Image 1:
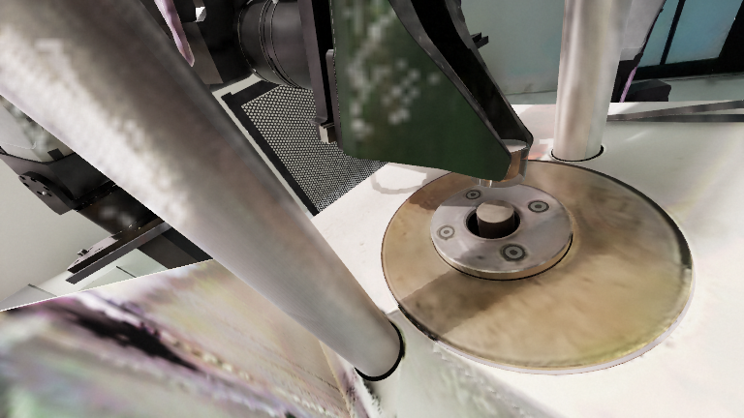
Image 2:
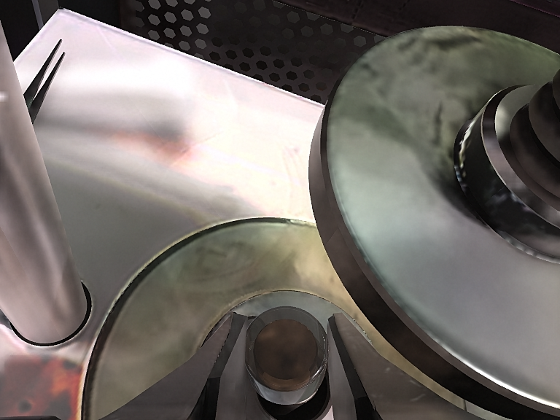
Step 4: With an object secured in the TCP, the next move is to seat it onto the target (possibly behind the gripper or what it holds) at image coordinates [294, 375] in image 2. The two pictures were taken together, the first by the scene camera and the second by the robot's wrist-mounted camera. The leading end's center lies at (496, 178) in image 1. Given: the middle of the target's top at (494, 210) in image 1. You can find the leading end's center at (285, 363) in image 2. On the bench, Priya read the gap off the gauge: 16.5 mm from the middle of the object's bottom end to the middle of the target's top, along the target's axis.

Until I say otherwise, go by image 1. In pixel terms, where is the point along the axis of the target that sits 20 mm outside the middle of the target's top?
(491, 181)
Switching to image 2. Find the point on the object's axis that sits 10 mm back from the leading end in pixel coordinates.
(285, 353)
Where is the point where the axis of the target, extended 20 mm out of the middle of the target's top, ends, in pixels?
(310, 362)
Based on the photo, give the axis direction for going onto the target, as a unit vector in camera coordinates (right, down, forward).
[-0.22, 0.49, 0.84]
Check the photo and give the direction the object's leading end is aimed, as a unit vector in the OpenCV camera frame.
[0.02, 0.55, 0.84]
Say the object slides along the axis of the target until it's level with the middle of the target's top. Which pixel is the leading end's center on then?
(274, 374)
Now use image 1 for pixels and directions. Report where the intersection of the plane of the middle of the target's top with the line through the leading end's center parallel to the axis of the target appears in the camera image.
(498, 202)
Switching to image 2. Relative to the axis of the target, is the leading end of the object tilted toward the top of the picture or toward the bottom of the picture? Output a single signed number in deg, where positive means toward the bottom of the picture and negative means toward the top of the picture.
3
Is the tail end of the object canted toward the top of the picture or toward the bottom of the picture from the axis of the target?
up
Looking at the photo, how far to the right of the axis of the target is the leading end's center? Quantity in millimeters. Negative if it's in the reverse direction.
-6.9
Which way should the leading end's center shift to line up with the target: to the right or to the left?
right
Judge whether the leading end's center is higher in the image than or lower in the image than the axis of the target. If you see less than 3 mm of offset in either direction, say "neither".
neither
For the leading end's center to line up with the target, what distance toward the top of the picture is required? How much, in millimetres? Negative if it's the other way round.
-0.1
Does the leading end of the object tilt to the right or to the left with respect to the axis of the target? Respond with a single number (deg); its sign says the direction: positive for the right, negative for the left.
14
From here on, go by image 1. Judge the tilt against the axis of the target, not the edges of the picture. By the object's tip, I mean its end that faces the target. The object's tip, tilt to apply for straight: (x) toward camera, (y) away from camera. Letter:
y
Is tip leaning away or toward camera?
toward
